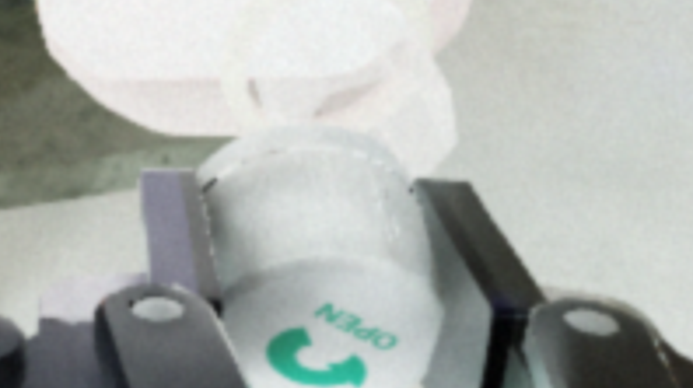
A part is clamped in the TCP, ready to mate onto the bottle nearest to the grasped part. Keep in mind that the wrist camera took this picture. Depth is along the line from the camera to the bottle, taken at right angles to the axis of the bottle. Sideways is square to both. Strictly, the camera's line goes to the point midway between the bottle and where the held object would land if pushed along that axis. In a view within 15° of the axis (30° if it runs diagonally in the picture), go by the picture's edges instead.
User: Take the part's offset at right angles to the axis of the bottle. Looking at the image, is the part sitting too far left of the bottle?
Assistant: Yes
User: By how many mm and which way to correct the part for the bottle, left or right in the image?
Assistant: 13 mm right
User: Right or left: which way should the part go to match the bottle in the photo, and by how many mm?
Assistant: Right, 13 mm
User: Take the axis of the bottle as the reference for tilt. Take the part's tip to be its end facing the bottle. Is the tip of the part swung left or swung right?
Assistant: It's swung right.
